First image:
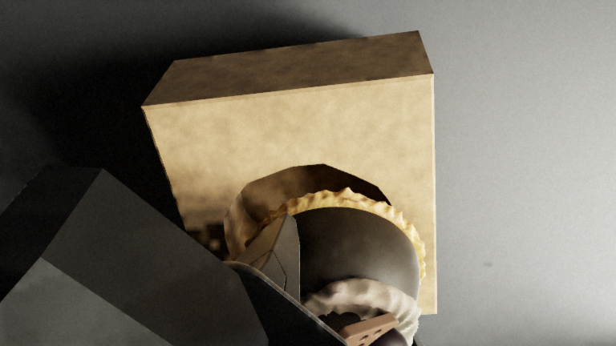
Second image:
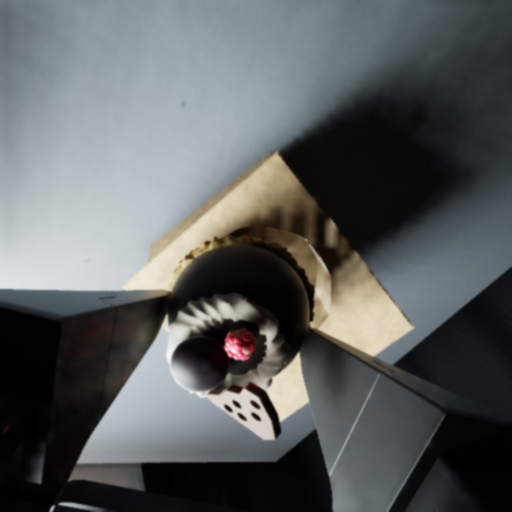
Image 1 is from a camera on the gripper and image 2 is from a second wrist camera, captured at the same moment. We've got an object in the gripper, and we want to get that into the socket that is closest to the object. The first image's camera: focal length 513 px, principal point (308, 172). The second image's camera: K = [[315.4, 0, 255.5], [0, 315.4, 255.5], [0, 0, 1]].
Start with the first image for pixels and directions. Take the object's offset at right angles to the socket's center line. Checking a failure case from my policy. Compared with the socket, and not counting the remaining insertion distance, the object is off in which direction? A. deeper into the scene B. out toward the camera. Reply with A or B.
A
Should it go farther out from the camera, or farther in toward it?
Farther in toward the camera, 3.7 mm.
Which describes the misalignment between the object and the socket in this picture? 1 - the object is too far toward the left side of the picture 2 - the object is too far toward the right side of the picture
2
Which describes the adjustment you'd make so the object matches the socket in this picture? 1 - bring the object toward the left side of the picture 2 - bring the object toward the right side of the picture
1
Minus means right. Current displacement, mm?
-8.7 mm
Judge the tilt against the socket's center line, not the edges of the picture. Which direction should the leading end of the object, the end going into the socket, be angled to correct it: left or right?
right
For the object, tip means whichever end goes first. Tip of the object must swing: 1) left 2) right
2
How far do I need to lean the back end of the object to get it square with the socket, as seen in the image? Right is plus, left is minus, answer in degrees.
-2°
